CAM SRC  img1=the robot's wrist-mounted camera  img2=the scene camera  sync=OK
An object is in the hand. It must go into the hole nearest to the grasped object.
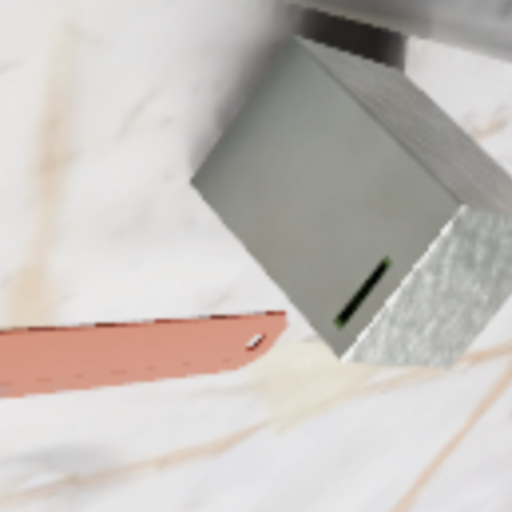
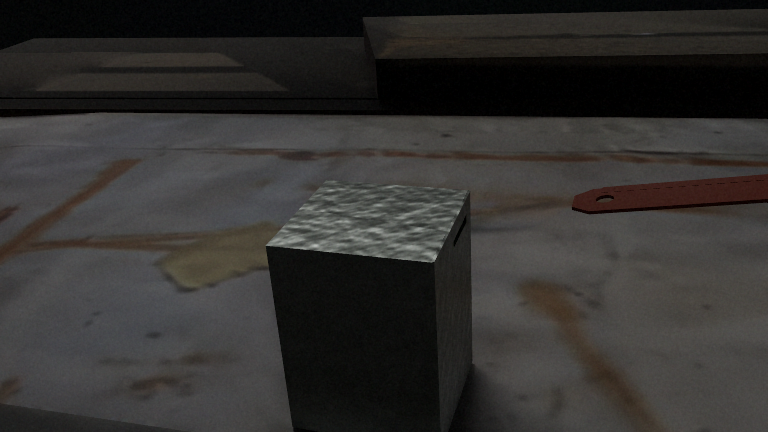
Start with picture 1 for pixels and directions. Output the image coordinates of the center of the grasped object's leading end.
[276, 338]
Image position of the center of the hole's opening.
[362, 293]
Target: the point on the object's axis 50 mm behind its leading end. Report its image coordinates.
[93, 356]
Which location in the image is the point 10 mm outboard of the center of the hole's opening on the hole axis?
[329, 289]
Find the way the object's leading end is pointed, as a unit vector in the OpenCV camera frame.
[0.63, 0.12, 0.77]
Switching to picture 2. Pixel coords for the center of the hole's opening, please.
[460, 231]
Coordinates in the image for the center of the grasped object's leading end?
[573, 202]
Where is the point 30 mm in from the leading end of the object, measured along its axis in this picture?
[716, 192]
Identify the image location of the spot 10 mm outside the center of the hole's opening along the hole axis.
[502, 235]
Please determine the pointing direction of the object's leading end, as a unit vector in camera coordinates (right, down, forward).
[-0.92, 0.07, 0.39]
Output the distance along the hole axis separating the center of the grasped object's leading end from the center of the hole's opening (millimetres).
25.0 mm
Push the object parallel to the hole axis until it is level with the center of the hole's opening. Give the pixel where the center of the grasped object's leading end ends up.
[465, 194]
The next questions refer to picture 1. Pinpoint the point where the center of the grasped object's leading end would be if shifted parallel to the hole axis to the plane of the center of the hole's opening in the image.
[363, 344]
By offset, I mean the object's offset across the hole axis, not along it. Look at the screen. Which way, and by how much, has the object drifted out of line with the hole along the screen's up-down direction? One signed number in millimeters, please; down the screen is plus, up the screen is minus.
+9.1 mm
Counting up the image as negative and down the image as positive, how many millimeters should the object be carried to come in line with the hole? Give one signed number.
-9.1 mm
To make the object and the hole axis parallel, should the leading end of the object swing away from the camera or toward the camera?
Toward
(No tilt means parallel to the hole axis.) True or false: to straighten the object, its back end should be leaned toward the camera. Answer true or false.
false
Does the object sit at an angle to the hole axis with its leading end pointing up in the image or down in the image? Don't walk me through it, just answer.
Up
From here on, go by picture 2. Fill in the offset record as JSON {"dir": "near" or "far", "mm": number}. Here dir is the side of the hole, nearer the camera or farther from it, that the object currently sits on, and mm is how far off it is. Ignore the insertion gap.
{"dir": "far", "mm": 2.8}
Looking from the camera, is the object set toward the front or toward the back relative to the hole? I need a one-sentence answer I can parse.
It is set toward the back.
